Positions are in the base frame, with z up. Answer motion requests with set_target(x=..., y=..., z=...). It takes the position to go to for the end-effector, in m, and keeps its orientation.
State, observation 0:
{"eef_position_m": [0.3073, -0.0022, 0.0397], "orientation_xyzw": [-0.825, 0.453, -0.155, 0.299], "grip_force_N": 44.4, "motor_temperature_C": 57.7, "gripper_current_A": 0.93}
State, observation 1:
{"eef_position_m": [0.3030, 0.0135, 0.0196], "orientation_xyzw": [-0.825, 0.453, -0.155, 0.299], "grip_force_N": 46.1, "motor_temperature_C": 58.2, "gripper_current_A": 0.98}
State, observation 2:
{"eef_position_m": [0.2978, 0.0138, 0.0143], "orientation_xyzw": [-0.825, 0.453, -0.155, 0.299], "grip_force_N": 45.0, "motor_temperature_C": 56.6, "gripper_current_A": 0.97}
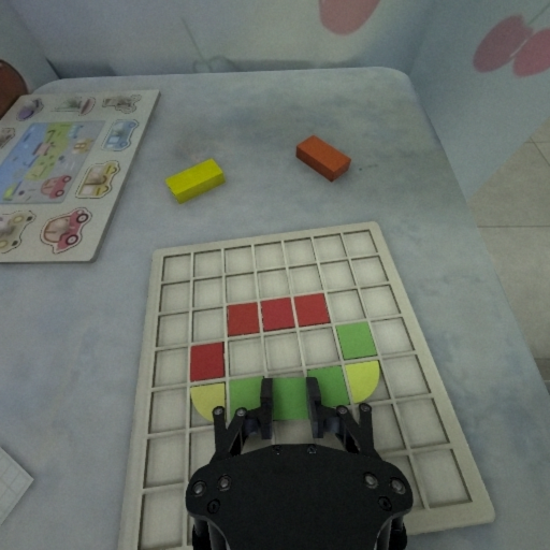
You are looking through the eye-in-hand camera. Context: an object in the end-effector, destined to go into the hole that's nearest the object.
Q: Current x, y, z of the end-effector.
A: [0.2978, 0.0138, 0.0143]

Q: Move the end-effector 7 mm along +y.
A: set_target(x=0.2978, y=0.0208, z=0.0143)

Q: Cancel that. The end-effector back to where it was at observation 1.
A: set_target(x=0.3030, y=0.0135, z=0.0196)
